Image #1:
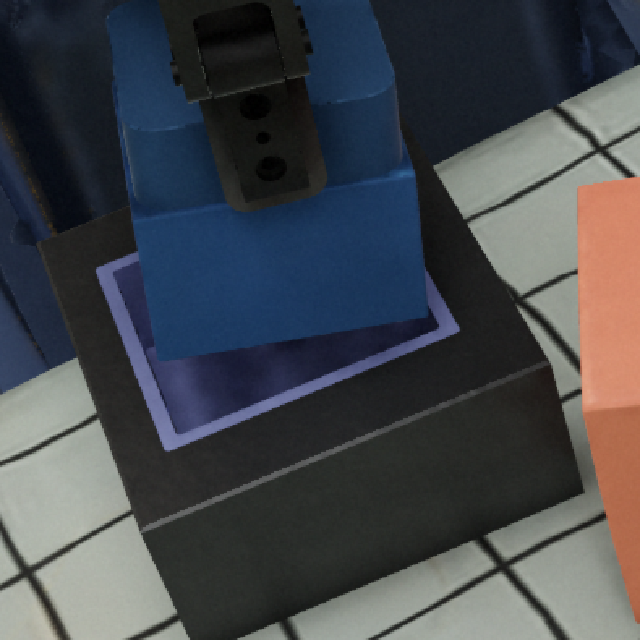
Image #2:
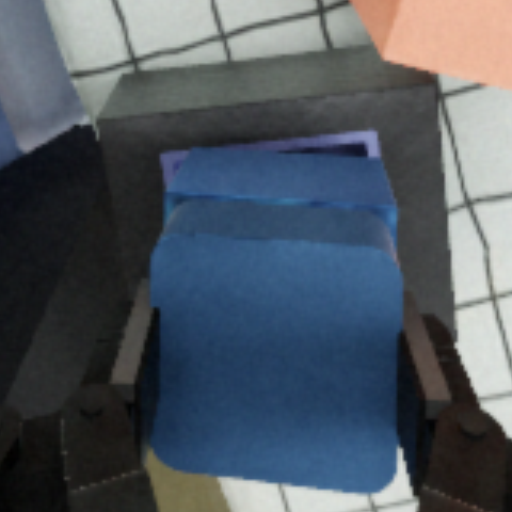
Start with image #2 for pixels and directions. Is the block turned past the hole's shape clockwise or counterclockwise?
clockwise
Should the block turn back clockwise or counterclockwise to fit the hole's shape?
counterclockwise
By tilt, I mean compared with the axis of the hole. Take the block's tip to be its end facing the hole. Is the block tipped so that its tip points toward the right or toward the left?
Its tip points toward the right.
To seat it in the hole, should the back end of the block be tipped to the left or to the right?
right
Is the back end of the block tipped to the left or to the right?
left
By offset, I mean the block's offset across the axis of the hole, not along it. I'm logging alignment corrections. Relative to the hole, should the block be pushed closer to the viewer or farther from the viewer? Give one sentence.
It should be pushed farther from the viewer.
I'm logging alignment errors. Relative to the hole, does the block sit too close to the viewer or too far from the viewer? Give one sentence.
It sits too close to the viewer.
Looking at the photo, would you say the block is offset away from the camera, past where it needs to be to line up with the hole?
No
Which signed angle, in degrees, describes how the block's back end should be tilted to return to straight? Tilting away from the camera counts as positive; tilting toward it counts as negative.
+10°
